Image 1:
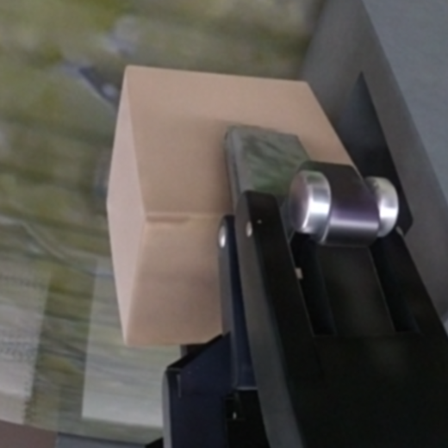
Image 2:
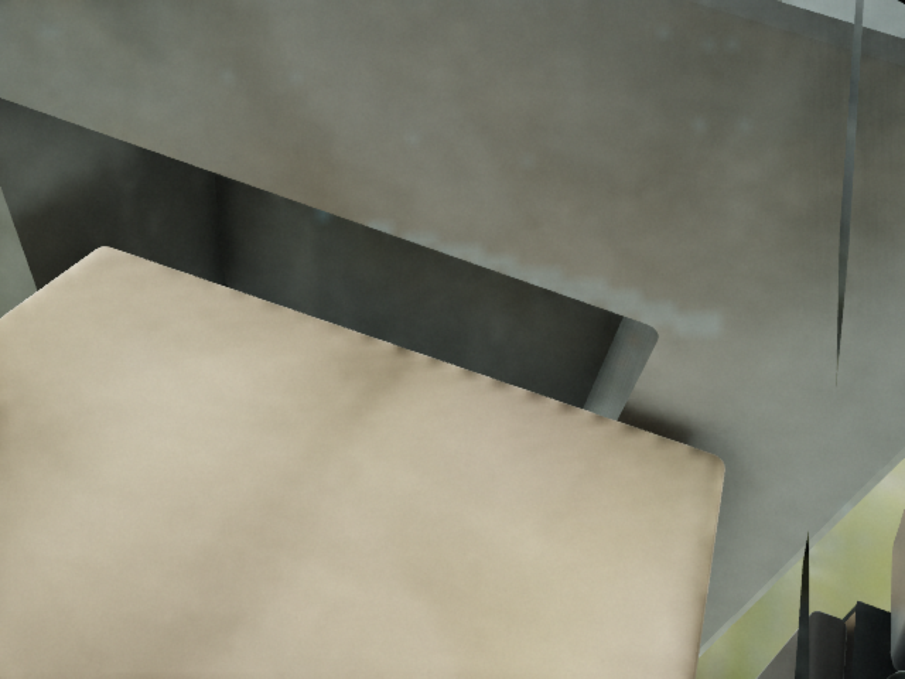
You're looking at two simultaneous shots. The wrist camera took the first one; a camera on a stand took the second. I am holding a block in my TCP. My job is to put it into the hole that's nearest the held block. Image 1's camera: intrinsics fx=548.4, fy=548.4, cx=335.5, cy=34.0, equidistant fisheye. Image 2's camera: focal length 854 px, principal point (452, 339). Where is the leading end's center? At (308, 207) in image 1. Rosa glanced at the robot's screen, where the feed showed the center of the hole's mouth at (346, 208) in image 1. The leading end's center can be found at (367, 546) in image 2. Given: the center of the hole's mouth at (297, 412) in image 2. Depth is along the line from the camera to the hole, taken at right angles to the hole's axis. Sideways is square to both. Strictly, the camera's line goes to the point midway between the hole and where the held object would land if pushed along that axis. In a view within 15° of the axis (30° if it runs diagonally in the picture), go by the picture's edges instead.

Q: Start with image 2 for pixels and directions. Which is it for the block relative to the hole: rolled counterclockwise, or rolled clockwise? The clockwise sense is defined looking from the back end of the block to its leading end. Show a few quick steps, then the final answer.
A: Across its leading end, its midline runs from (130, 454) to (633, 651)
Matched to the hole, that would run from (129, 442) to (627, 661)
So it's rolled about 4° counterclockwise
So: Counterclockwise

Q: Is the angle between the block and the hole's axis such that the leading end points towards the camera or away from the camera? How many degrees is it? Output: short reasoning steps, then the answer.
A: If it were straight, the block would be seen about 65° from end-on
It's seen about 55° from end-on
Its back end leans 65 - 55 = 10° towards the camera, so its leading end points away from the camera
So: Away, 10 deg

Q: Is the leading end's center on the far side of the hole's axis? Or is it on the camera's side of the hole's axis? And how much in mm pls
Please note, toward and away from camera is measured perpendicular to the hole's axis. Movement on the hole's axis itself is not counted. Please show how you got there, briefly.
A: Image 2: leading end at (367, 546), hole at (297, 412)
Image 1: leading end at (308, 207), hole at (346, 208)
Let g be the gap along the axis, d the offset away from image 2's camera, and s the offset to the right in image 2
s ≈ 13.6 mm
In image 2 it looks 9.0 mm out along the axis: 0.86 g + 0.5 d - 0.04 s = 9.0
In image 1 it looks 0.9 mm across the axis (down is positive): -0.87 d + 0.5 s = 0.9
Solving: g = 7.2 mm, d = 6.8 mm
So: Far side, 6.8 mm

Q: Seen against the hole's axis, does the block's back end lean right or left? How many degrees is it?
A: Left, 5 deg

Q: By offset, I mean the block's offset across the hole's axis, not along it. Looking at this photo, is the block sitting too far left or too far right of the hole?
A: It's sitting too far right.

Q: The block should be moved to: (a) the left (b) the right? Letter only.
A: a
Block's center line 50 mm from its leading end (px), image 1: (156, 208)
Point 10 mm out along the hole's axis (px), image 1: (315, 205)
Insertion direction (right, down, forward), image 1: [0.93, 0.19, 0.30]
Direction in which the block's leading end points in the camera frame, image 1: [0.87, 0.11, 0.48]
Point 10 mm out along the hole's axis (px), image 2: (254, 486)
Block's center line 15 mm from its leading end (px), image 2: (303, 660)
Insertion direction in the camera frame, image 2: [0.33, -0.70, 0.63]
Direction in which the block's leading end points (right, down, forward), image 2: [0.34, -0.55, 0.76]
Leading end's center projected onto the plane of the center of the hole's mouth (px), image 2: (391, 494)
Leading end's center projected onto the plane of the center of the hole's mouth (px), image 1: (329, 209)

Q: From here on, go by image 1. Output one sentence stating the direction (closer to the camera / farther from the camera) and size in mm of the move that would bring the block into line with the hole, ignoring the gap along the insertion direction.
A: Move it 15.2 mm closer to the camera.

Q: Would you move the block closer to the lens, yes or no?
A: Yes

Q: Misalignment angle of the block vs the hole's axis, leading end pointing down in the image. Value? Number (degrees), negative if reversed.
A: -7

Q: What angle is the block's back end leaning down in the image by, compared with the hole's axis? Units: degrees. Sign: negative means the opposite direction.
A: 7
